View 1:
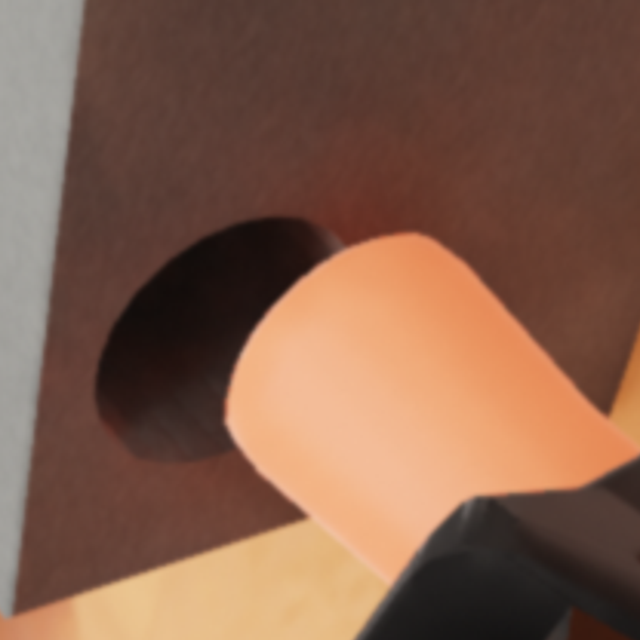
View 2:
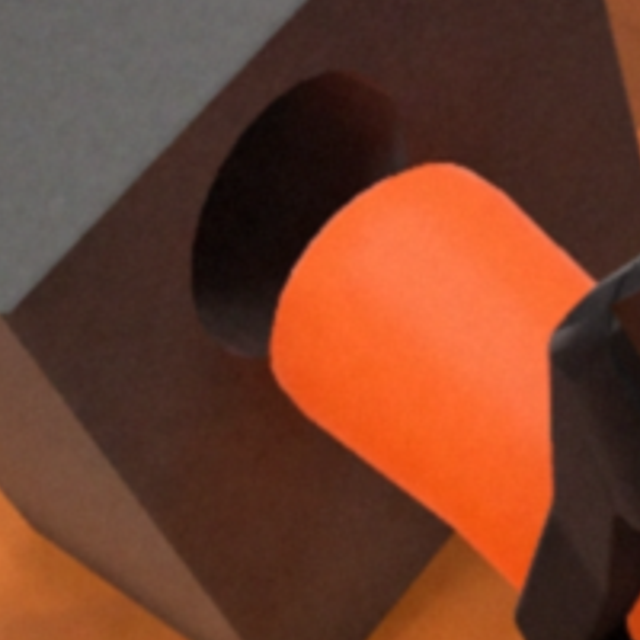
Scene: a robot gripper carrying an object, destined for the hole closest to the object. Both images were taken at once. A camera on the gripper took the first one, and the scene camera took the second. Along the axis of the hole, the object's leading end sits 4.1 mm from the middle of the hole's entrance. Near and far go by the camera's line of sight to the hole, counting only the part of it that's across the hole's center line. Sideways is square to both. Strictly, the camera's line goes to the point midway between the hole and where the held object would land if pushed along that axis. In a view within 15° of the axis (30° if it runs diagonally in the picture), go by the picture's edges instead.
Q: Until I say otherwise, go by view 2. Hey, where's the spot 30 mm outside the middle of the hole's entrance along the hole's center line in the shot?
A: [510, 326]
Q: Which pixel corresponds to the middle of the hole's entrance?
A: [304, 217]
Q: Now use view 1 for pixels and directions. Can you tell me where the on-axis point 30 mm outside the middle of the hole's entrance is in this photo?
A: [381, 501]
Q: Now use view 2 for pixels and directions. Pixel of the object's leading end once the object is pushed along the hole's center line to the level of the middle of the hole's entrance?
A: [341, 257]
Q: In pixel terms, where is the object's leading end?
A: [366, 271]
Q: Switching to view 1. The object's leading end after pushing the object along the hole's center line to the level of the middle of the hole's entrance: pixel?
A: [308, 312]
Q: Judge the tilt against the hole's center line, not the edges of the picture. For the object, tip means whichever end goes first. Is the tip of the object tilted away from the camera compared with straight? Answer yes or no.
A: no
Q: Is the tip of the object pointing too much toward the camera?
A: Yes
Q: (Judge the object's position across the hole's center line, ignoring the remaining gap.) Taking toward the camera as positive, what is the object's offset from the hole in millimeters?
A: -5.3 mm
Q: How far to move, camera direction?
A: 5.3 mm toward the camera.
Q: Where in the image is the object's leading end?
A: [327, 331]
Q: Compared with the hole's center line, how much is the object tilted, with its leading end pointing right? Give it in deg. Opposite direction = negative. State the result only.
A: -0.4
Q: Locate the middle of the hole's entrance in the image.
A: [232, 344]
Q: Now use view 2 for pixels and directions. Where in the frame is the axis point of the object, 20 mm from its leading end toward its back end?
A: [485, 374]
